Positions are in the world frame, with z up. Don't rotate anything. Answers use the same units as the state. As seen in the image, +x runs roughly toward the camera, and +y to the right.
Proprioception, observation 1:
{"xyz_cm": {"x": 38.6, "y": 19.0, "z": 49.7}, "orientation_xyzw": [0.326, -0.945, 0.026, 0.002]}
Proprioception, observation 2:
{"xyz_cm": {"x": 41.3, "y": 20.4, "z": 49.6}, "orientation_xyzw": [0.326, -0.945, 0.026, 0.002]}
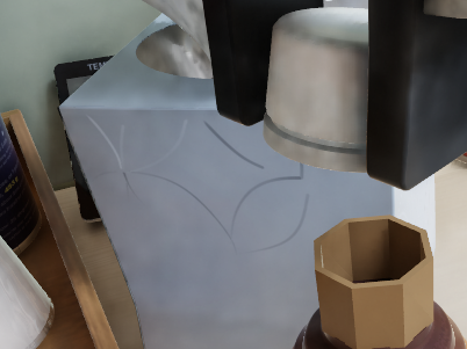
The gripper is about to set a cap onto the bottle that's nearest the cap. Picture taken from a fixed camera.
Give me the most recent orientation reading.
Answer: [0.326, -0.945, 0.026, 0.002]

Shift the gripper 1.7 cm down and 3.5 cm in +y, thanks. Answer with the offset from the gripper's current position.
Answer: {"x": 0.0, "y": 3.5, "z": -1.7}

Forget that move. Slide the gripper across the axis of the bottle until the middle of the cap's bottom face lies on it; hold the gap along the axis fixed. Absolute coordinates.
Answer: {"x": 41.0, "y": 20.7, "z": 49.6}
